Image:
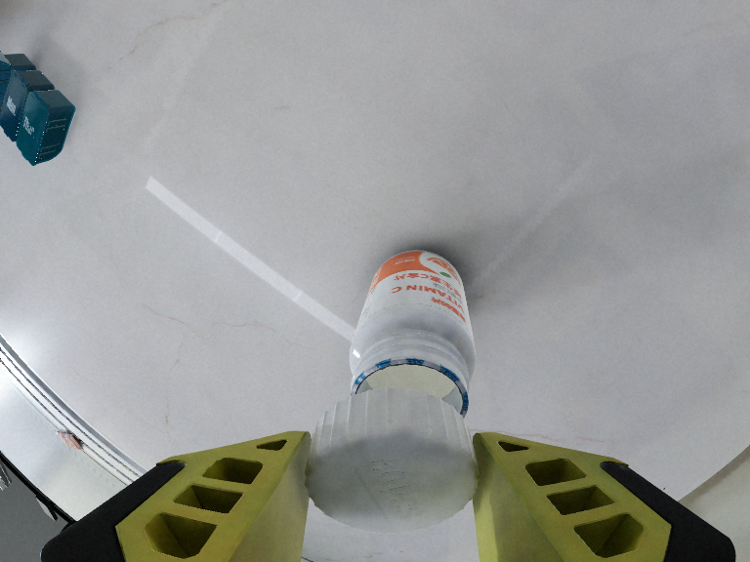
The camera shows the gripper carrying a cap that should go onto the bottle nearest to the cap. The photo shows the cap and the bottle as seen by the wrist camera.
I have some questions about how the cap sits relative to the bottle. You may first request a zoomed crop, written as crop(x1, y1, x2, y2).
crop(260, 302, 520, 562)
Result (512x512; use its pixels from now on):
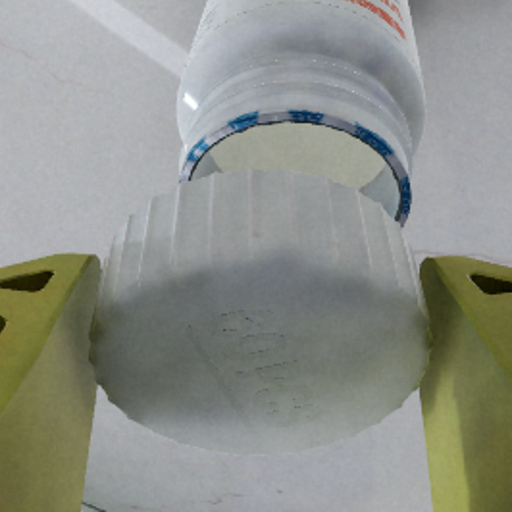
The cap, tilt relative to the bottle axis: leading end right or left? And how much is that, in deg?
6° left
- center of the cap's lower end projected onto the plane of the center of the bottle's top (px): (269, 207)
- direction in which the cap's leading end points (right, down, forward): [0.02, -0.35, 0.94]
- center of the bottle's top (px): (294, 205)
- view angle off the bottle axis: 44°
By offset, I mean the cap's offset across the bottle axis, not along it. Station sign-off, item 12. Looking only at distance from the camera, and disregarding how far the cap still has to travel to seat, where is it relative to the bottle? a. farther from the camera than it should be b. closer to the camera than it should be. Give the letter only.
a
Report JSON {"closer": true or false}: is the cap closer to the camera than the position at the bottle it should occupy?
{"closer": false}
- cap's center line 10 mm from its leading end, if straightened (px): (251, 346)
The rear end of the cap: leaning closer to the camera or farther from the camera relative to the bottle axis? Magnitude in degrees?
5° closer
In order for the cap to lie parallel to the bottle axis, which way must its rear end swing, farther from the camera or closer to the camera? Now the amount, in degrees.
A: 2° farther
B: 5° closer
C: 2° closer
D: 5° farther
D
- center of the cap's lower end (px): (259, 287)
